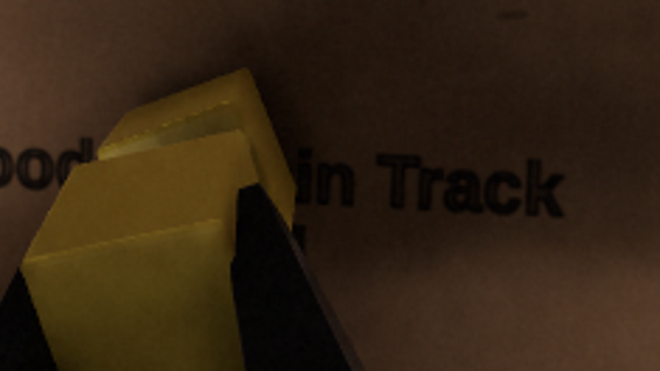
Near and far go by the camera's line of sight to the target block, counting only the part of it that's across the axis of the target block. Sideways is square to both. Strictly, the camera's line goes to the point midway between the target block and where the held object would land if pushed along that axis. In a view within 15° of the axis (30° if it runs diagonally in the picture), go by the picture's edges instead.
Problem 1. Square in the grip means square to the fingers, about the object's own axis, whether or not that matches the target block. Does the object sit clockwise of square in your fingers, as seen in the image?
Yes
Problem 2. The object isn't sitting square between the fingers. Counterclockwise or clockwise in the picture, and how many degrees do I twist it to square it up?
Counterclockwise, 6°
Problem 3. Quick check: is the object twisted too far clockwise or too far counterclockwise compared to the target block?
clockwise
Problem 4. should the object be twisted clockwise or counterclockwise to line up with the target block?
counterclockwise
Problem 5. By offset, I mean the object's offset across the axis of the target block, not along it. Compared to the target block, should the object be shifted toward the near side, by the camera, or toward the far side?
Toward the far side, 4 mm.
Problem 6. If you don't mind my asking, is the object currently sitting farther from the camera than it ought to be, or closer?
closer
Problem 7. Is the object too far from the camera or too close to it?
Too close to the camera, by 4 mm.
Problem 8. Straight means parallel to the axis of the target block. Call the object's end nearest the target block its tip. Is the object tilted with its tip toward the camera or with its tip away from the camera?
It's tilted 9° with its tip toward the camera.
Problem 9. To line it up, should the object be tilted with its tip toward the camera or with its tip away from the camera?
Tilt it 9° with its tip away from the camera.
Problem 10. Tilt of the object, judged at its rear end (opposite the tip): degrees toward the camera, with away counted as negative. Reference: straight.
-9°
